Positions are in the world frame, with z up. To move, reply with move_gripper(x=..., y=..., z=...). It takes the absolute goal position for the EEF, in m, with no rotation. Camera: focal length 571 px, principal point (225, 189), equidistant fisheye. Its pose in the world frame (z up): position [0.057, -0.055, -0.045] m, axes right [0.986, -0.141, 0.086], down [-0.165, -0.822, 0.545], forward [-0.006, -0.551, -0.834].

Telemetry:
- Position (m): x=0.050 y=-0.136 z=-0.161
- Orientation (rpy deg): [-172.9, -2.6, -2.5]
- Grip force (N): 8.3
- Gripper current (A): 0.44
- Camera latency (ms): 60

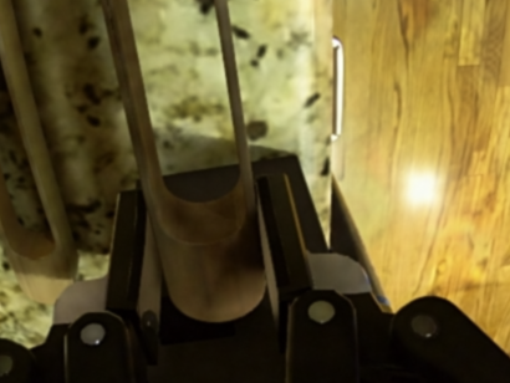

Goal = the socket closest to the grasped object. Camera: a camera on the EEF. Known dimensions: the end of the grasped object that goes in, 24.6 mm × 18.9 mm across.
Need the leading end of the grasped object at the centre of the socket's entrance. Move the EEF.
move_gripper(x=0.039, y=-0.144, z=-0.164)
